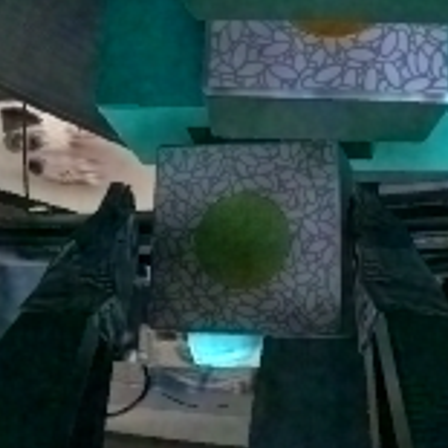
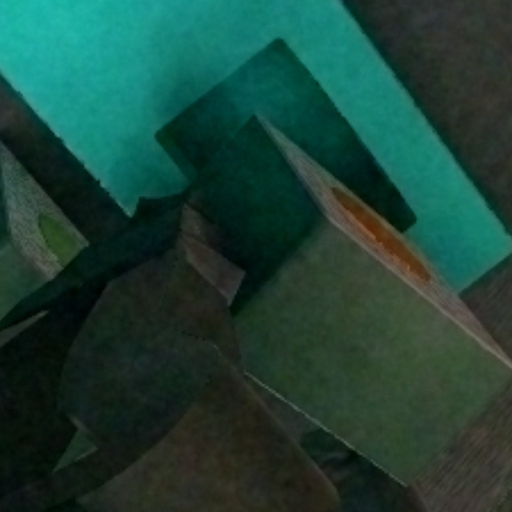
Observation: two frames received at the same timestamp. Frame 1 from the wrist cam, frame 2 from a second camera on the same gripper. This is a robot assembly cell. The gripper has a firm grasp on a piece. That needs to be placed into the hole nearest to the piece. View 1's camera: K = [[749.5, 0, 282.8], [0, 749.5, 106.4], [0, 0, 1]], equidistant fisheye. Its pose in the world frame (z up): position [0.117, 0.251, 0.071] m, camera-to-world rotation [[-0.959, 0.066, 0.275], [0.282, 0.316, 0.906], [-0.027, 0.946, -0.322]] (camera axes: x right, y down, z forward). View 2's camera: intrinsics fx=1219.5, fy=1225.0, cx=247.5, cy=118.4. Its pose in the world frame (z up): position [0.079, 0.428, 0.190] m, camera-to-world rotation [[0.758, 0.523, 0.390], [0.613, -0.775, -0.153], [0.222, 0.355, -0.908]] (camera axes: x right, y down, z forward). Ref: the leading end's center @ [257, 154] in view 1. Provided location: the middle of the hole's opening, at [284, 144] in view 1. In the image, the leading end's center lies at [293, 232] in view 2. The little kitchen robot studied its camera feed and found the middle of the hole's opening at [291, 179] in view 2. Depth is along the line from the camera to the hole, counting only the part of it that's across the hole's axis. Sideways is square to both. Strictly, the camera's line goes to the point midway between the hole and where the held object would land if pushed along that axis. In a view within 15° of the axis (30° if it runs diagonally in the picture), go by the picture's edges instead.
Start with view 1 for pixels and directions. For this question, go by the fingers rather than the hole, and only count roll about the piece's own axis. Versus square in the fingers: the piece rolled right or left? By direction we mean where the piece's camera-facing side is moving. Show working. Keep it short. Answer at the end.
Across its leading end, its midline runs from [173, 156] to [346, 151]
Square in the fingers, that would run from [168, 151] to [346, 156]
So it's rolled about 13° left
So: Left
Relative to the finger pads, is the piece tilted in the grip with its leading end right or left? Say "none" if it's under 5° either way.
none
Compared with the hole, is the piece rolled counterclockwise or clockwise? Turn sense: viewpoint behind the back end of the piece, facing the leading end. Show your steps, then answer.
Across its leading end, its midline runs from [173, 156] to [346, 151]
Matched to the hole, that would run from [169, 152] to [346, 155]
So it's rolled about 11° counterclockwise
So: Counterclockwise
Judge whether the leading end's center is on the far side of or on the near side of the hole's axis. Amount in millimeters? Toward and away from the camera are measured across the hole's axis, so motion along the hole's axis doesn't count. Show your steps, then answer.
View 1: leading end at [257, 154], hole at [284, 144]
View 2: leading end at [293, 232], hole at [291, 179]
Let g be the gap along the axis, d the offset away from view 1's camera, and s the offset to the right in view 1
s ≈ -5.6 mm
In view 1 it looks 2.2 mm out along the axis: 0.96 g + 0.27 d + 0.01 s = 2.2
In view 2 it looks -4.0 mm across the axis (right is positive): 1.0 d - 0.06 s = -4.0
Solving: g = 3.6 mm, d = -4.3 mm
So: 4.3 mm to the near side
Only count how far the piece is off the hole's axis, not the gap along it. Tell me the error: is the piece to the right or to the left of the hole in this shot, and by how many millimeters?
To the left, 5.6 millimeters
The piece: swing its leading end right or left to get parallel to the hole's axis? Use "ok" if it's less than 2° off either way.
ok
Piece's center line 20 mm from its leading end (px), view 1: [254, 251]
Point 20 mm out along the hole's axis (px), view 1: [282, 237]
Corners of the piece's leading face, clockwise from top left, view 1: [155, 143], [339, 137], [352, 163], [189, 168]
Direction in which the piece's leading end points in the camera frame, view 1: [0.02, -0.95, 0.31]
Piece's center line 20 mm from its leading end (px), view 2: [332, 296]
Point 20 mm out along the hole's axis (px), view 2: [329, 238]
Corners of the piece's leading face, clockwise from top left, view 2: [253, 109], [420, 248], [329, 345], [157, 215]
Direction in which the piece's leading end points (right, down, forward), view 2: [-0.23, -0.34, 0.91]
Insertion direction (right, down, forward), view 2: [-0.22, -0.35, 0.91]
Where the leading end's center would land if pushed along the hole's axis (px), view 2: [287, 222]
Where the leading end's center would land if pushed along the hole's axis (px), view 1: [258, 137]
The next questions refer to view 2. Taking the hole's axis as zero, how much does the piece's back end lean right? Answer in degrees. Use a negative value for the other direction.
1
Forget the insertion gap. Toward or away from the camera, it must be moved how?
Toward the camera
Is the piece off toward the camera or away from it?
away
